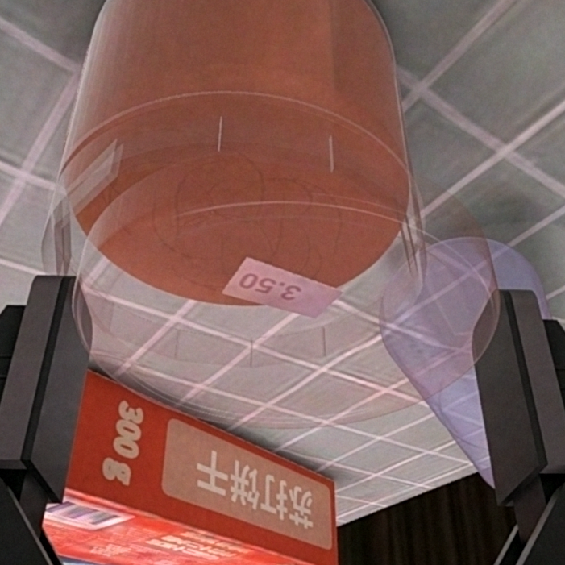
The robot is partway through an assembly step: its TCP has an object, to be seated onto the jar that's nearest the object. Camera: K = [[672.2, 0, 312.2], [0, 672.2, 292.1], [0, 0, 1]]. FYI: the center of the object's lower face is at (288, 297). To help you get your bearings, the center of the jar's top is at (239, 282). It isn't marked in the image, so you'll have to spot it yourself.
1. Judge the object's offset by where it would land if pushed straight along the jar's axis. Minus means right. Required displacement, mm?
10.2 mm
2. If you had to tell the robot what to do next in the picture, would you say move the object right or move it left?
I'd say move it left.
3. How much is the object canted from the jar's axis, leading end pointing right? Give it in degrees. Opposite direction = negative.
0
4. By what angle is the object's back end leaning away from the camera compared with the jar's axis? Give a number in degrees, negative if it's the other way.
-2
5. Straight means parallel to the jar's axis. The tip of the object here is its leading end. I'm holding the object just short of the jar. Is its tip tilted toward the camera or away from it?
Away from the camera.
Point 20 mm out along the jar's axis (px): (236, 366)
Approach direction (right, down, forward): [-0.03, -0.82, 0.57]
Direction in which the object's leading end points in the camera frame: [-0.02, -0.80, 0.59]
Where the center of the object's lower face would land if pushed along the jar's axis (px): (288, 282)
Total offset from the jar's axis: 10.3 mm
